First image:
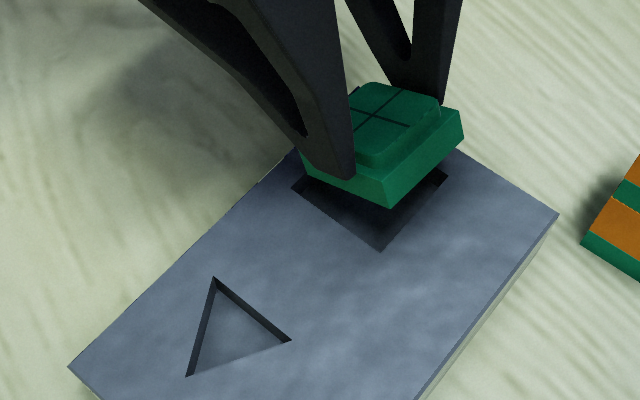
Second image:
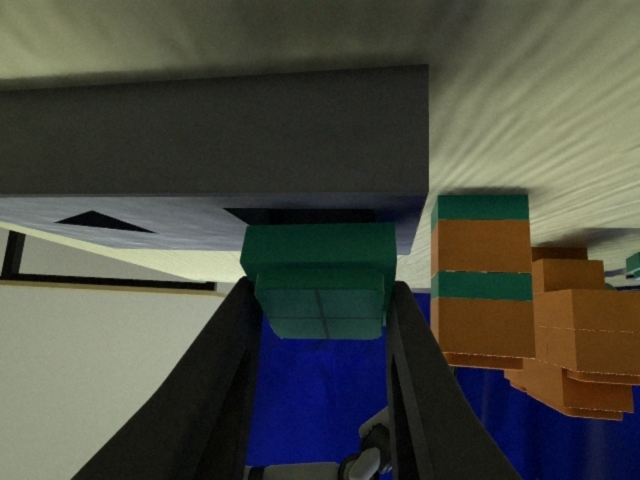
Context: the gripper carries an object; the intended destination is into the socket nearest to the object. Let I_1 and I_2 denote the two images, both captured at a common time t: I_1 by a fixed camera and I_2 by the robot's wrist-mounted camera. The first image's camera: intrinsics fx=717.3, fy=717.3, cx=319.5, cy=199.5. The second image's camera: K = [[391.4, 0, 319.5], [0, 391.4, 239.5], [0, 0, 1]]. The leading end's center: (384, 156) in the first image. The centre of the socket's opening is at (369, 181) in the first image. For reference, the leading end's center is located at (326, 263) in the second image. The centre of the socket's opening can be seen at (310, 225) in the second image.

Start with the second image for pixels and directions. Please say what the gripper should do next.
Tilt the object's rear end 25° away from the camera, pivoting on its leading end. Roll it 2° counterclockwise, as seen from its rear end. Move the object 4.3 mm left. Then push it straight in.
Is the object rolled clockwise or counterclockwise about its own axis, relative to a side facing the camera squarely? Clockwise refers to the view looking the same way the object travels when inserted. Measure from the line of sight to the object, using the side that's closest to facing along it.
Counterclockwise
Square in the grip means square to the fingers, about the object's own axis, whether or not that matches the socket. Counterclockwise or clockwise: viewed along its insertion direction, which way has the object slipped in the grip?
It has slipped counterclockwise in the grip.
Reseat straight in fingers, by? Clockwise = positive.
+4°
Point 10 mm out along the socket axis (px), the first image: (372, 162)
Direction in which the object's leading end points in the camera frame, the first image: [0.28, 0.73, 0.62]
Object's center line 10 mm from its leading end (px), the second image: (324, 300)
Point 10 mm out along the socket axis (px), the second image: (308, 265)
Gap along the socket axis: 9.2 mm
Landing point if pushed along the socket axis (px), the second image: (327, 226)
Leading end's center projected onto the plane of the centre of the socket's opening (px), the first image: (382, 174)
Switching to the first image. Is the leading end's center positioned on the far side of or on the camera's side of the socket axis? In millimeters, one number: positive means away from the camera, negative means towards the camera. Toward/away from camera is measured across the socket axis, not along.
2.9
